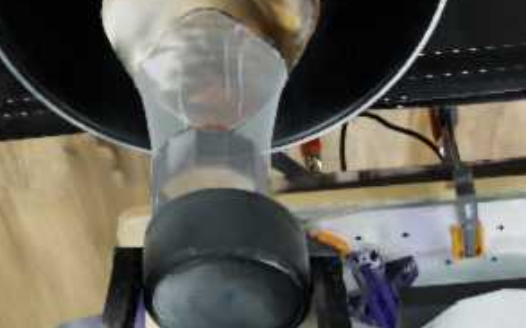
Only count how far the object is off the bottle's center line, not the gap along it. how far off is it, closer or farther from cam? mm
closer, 20.1 mm
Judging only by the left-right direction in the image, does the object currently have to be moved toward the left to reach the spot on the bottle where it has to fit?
Yes
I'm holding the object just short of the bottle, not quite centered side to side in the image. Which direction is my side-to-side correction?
Leftward.
